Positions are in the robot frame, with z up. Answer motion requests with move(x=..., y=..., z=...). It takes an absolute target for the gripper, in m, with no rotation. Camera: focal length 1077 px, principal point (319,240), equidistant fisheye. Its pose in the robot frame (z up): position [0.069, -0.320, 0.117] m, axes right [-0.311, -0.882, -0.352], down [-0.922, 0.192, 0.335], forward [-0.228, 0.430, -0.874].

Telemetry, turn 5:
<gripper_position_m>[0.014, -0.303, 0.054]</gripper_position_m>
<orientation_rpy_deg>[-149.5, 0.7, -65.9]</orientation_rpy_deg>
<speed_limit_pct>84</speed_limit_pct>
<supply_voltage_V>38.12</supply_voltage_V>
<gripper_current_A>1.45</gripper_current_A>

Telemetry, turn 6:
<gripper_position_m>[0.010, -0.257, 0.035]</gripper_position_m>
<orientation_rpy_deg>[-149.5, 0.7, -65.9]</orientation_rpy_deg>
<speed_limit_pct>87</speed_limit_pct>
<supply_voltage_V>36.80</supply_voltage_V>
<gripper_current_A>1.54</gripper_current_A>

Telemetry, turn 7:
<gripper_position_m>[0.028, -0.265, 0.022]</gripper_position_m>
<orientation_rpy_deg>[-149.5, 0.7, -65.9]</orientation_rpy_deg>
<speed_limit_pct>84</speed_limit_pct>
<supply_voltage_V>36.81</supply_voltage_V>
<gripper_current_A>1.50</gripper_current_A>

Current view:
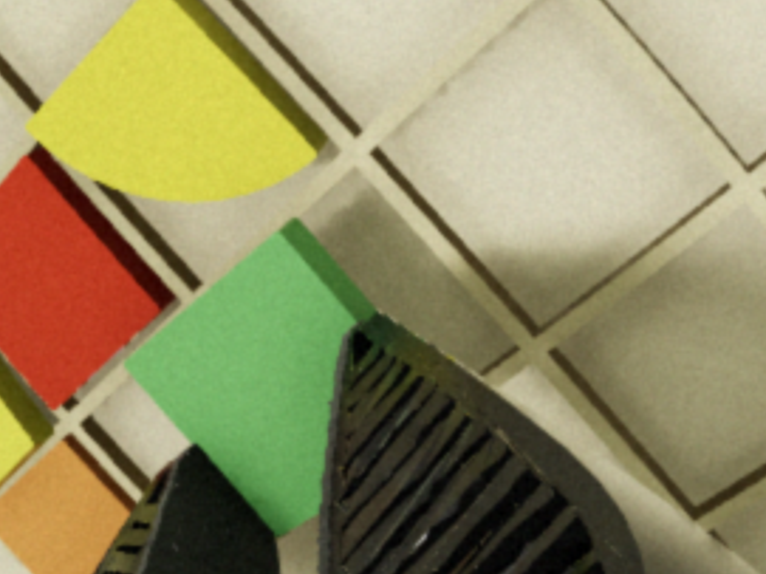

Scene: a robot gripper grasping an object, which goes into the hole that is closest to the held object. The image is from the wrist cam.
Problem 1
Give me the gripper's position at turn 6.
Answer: [0.010, -0.257, 0.035]
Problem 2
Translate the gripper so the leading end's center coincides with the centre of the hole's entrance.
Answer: move(x=0.028, y=-0.268, z=0.010)
